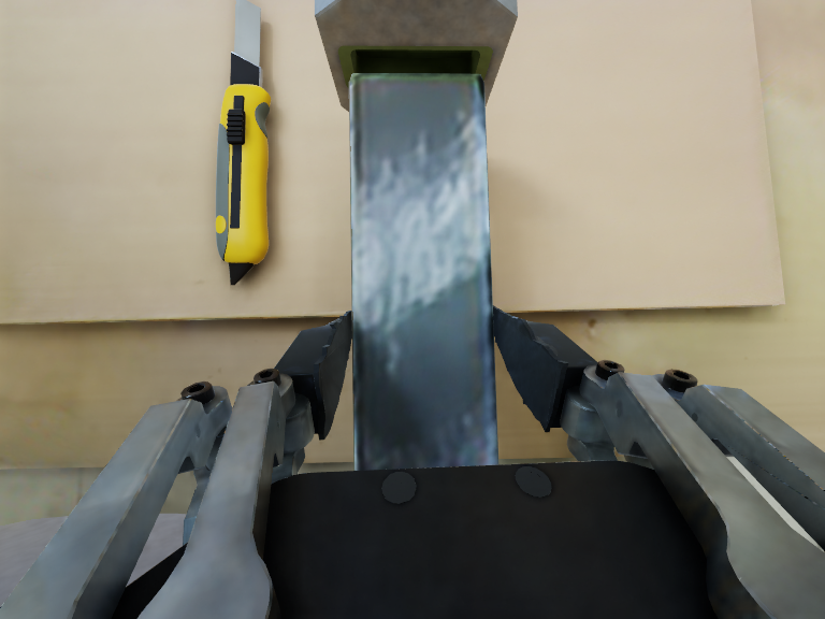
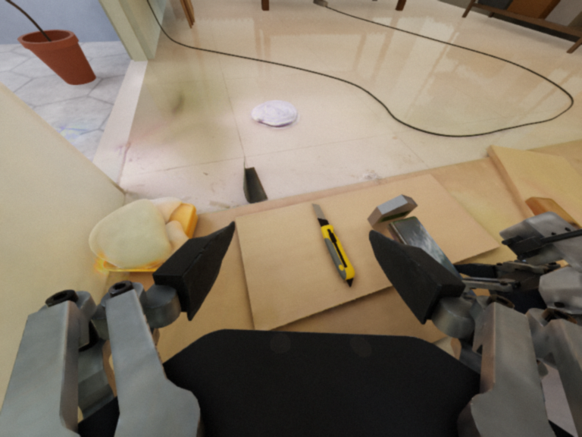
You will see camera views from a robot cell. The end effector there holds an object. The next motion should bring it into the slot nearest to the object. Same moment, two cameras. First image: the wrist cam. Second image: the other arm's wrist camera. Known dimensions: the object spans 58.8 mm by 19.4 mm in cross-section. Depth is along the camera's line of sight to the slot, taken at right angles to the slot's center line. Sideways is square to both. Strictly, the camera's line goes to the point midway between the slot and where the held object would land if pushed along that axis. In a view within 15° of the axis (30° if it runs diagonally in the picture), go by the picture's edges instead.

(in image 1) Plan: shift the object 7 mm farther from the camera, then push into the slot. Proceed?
Yes. It's already straight, so go ahead.
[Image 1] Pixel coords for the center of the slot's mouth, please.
[415, 69]
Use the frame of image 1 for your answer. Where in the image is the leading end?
[416, 86]
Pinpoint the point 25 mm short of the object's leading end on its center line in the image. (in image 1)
[417, 139]
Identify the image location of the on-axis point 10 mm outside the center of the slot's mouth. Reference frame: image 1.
[415, 89]
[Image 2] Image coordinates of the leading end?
[400, 220]
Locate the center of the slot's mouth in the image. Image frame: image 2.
[394, 216]
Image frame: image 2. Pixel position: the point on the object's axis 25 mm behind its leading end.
[408, 231]
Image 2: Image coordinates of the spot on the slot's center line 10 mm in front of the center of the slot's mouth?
[397, 220]
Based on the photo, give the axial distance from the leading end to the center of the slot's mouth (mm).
15
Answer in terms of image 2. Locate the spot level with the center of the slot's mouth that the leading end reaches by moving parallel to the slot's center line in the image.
[396, 215]
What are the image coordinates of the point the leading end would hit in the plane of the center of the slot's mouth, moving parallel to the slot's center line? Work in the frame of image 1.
[415, 57]
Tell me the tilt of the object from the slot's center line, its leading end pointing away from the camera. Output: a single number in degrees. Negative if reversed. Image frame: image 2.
-1
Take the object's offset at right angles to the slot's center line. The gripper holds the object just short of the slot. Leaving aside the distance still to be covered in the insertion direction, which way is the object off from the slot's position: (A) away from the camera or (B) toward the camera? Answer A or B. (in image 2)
B
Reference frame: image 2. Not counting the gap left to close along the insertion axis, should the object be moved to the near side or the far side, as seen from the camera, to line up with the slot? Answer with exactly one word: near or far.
far
